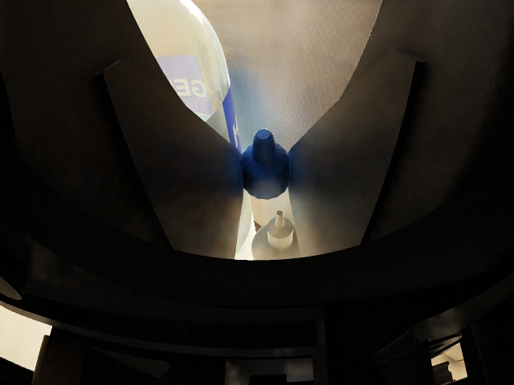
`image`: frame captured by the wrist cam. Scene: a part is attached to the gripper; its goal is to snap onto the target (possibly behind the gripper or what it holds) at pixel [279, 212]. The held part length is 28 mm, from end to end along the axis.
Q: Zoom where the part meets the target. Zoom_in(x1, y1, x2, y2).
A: zoom_in(200, 90, 330, 220)
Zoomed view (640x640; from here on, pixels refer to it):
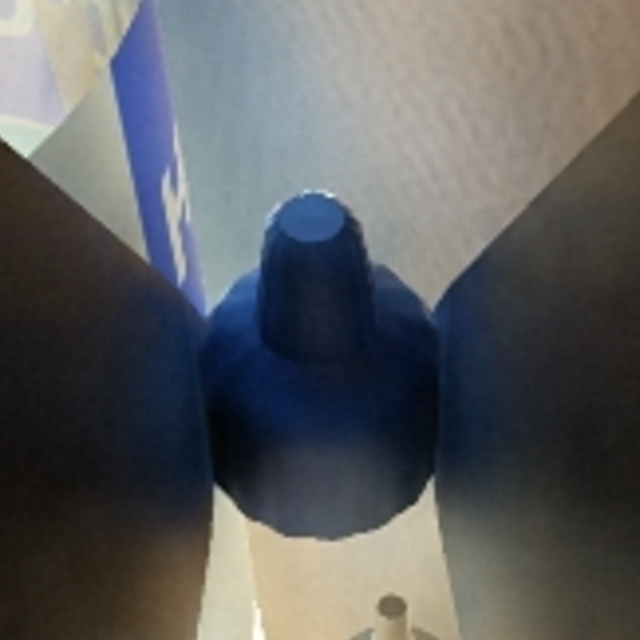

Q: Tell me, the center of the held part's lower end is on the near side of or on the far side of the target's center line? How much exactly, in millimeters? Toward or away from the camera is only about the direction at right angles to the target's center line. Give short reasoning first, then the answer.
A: Lower end at [323, 435], target at [391, 606]
Gap along the axis ≈ 26.7 mm
Pushed straight on, it lands at [339, 611]
Its miss has a component of 1.7 px to the near side
Scale that way ≈ 8.25 px/mm
Offset = 1.7 / 8.25 = 0.2 mm
Answer: Near side, 0.2 mm

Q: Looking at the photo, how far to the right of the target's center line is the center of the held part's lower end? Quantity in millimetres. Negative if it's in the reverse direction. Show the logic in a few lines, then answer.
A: Lower end at [323, 435], target at [391, 606]
Gap along the axis ≈ 26.7 mm
Pushed straight on, it lands at [339, 611]
Its miss has a component of 52.9 px left
Scale that way ≈ 9.93 px/mm
Offset = 52.9 / 9.93 = 5.3 mm
Answer: -5.3

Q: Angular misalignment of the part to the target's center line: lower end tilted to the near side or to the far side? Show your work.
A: If it were straight, the part would be seen about 42° from end-on
It's seen about 32° from end-on
Its top leans 42 - 32 = 10° to the near side, so its lower end points to the far side
Answer: Far side
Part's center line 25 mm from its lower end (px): [313, 244]
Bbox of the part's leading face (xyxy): [205, 339, 442, 541]
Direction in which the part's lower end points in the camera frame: [0.06, 0.48, 0.88]
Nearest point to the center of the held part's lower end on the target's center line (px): [386, 430]
